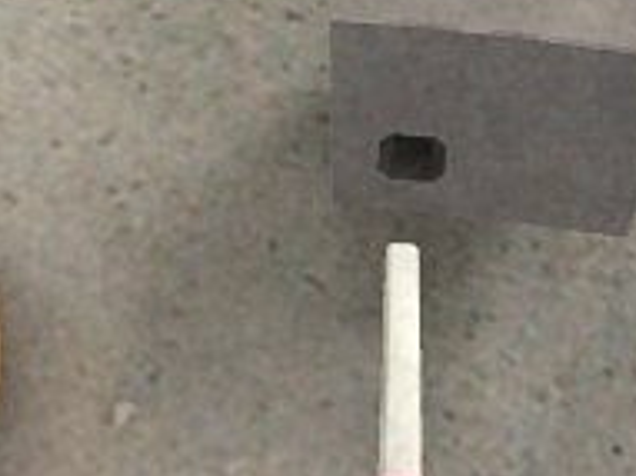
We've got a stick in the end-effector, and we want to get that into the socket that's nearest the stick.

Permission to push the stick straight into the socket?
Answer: No. Swing the stick's back end 3.6 deg left, pivoting on its leading end. Move the stick 5.6 mm away from the camera. Then slide it straight in.
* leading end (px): x=401, y=249
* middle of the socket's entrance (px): x=411, y=158
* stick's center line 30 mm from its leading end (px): x=400, y=423
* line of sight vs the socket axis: 47.0 deg
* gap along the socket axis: 24.1 mm
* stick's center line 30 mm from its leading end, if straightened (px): x=386, y=421
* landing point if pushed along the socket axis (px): x=411, y=134
